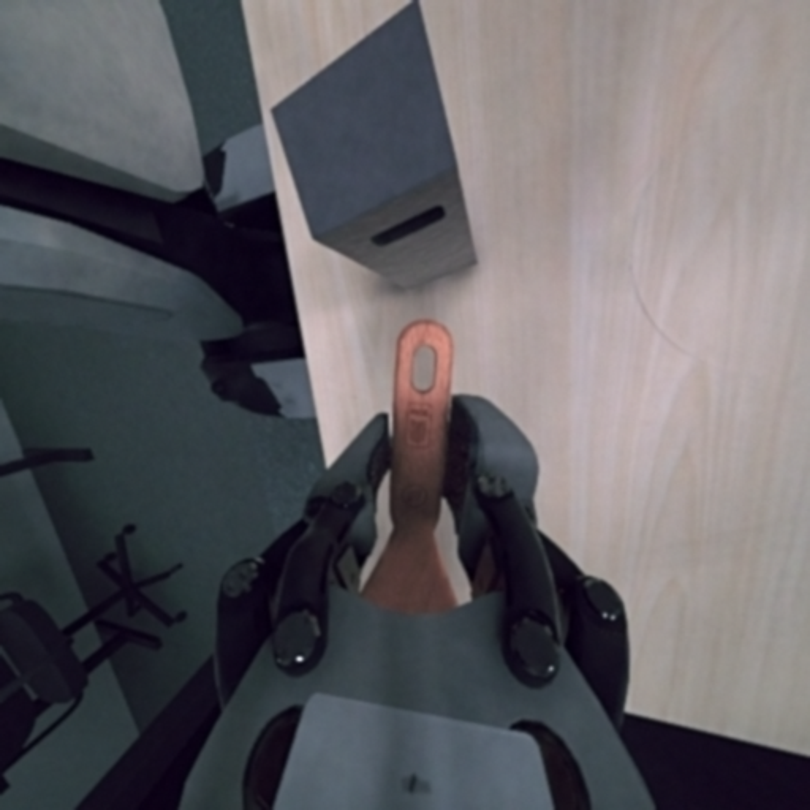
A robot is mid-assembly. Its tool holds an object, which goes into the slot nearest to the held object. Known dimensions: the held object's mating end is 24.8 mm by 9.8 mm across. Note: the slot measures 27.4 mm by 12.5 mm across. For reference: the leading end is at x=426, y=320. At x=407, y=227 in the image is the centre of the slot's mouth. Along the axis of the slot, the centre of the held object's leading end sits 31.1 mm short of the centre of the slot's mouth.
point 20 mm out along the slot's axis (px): x=423, y=284
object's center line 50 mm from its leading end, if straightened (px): x=456, y=429
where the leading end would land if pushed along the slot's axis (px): x=406, y=245
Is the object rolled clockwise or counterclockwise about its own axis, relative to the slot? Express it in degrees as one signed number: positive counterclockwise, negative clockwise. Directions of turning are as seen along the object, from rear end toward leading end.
-14
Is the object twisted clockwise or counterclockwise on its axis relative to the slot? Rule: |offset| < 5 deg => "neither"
clockwise
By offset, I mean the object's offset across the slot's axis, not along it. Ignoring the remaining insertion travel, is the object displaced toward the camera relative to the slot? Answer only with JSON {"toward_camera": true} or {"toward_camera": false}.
{"toward_camera": false}
